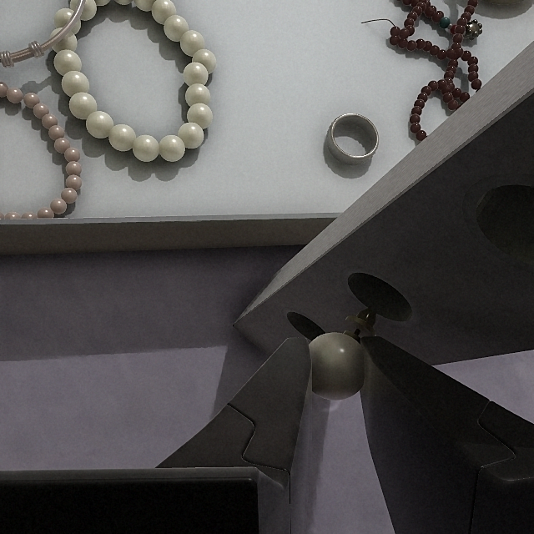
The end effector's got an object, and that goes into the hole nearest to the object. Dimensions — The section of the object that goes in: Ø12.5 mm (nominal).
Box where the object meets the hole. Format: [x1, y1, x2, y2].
[270, 250, 470, 450]
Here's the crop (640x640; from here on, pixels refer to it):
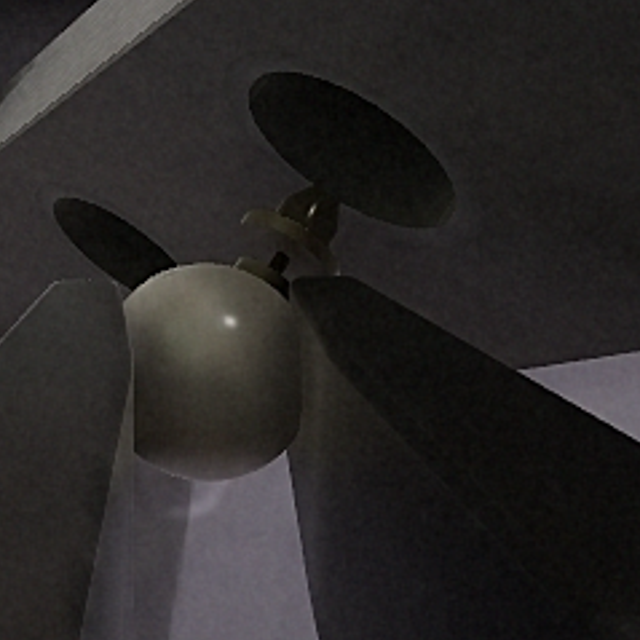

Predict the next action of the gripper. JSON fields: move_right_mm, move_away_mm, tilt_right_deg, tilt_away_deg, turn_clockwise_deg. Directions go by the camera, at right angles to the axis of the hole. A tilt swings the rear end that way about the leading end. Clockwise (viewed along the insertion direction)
{"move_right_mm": -0.3, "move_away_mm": 0.0, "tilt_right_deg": 0, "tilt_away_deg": 0, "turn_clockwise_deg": 0}

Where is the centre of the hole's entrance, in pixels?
(349, 151)

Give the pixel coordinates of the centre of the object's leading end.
(325, 195)

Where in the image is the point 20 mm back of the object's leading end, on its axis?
(151, 452)

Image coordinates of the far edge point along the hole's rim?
(322, 191)

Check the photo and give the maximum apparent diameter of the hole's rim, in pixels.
240 px

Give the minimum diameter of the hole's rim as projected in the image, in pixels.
101 px

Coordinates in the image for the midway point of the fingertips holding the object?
(182, 360)

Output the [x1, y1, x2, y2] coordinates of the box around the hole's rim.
[248, 72, 456, 228]

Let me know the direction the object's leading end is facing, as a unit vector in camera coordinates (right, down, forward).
[0.58, -0.73, 0.35]

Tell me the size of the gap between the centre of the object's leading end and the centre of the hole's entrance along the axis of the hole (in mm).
3.5 mm

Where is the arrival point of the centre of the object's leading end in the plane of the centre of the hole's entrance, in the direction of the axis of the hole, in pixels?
(353, 154)

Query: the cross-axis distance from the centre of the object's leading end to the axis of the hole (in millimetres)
0.3 mm
